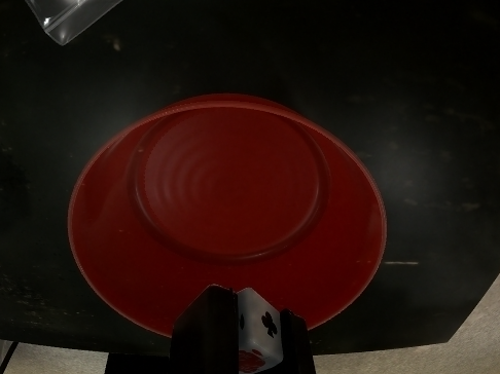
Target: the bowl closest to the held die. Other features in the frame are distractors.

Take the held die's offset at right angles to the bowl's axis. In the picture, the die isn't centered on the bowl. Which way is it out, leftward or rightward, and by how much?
Rightward, 5.5 mm
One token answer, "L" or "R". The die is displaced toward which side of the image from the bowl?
R
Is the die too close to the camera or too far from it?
Too close
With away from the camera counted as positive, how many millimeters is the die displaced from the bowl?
-13.1 mm
